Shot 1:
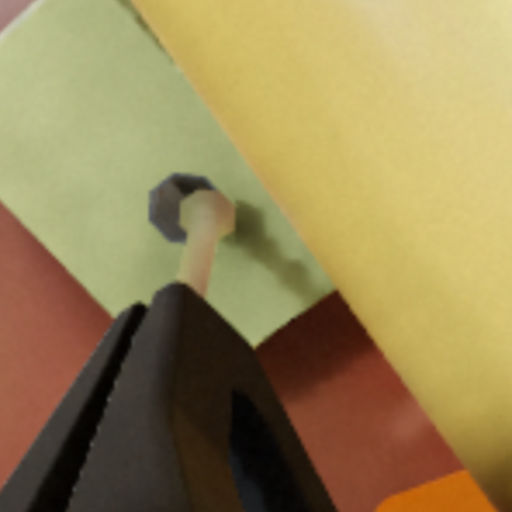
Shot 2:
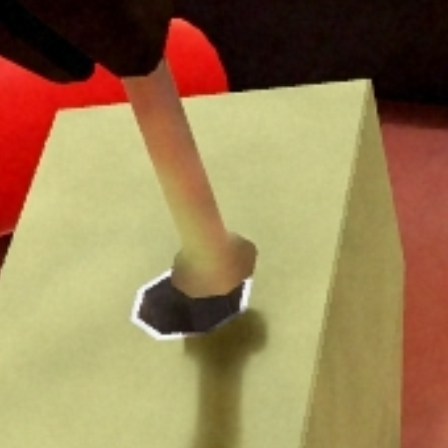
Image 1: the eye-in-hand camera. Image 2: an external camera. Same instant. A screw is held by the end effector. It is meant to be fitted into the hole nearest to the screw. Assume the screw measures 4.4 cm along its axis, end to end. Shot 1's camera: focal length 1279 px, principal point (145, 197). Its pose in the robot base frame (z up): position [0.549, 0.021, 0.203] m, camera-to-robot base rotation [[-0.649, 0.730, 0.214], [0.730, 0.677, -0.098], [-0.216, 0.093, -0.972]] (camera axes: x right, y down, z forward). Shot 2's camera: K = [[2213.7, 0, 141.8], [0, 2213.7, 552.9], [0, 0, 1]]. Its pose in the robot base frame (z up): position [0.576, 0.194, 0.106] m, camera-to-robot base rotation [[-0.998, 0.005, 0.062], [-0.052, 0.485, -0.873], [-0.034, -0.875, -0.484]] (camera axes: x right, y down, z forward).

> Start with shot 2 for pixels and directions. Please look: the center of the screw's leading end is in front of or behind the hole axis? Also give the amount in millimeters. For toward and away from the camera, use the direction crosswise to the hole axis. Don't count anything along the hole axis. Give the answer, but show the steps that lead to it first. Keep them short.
Shot 2: leading end at (217, 275), hole at (191, 300)
Shot 1: leading end at (208, 211), hole at (186, 209)
Let g be the gap along the axis, d the offset away from shot 2's camera, and s the offset to the right in shot 2
s ≈ 2.8 mm
In shot 2 it looks 1.5 mm out along the axis: 0.81 g + 0.59 d - 0.01 s = 1.5
In shot 1 it looks 2.9 mm across the axis (right is positive): -0.96 d + 0.28 s = 2.9
Solving: g = 3.5 mm, d = -2.2 mm
Final answer: 2.2 mm in front
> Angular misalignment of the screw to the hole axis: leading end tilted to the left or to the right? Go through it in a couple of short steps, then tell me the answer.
Leading end at (217, 275)
20 mm back along its center line: (151, 91)
If it were straight, that would be at (168, 81)
The difference has a component of 18.7 px to the left
At about 12.26 px/mm, that's 18.7 / 12.26 = 1.5 mm
Its rear end leans asin(1.5 / 20) = 4° that way, so its leading end points to the right
Final answer: right
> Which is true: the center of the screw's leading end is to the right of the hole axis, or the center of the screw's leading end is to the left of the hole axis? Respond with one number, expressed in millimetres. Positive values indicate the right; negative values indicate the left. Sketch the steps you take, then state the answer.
Leading end at (217, 275), hole at (191, 300)
Gap along the axis ≈ 3.4 mm
Pushed straight in, it lands at (225, 305)
Its miss has a component of 31.7 px to the right
Scale that way ≈ 11.22 px/mm
Offset = 31.7 / 11.22 = 2.8 mm
Final answer: 2.8
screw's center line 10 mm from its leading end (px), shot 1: (200, 248)
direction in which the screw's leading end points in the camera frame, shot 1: [0.15, -0.46, 0.87]
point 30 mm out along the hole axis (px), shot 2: (113, 7)
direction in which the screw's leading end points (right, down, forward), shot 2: [0.29, 0.67, 0.69]
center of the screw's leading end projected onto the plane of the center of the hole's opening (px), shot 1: (210, 201)
